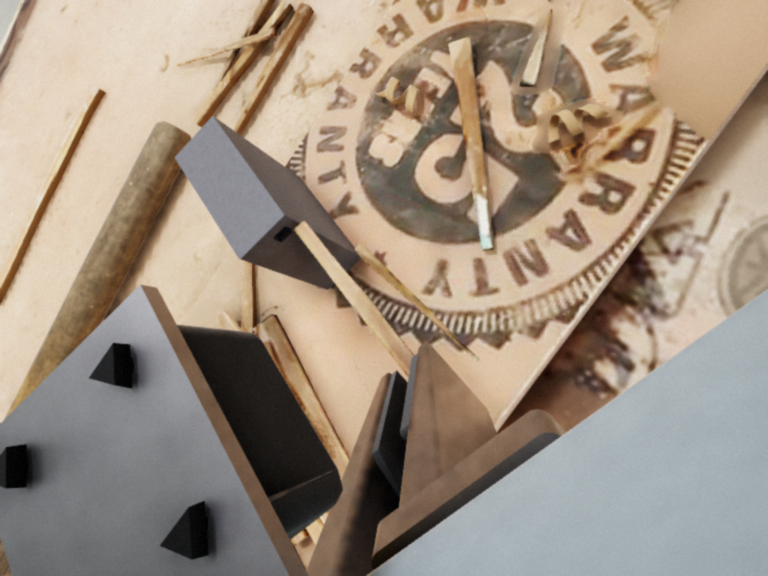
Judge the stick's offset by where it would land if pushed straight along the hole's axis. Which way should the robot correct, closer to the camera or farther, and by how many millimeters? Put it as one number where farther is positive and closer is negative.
+1.2 mm
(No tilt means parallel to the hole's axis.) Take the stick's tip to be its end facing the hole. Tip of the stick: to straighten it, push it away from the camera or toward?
Away
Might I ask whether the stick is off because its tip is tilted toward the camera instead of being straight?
Yes
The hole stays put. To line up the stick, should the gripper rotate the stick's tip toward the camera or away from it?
Rotate the tip 12° away from the camera.
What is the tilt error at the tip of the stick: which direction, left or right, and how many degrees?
Left, 2°
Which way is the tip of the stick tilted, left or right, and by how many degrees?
Left, 2 degrees
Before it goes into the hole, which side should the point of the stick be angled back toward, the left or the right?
It should be angled back toward the right.
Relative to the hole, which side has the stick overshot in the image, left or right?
Right
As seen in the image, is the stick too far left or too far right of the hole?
Too far right
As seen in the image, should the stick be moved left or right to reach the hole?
Left
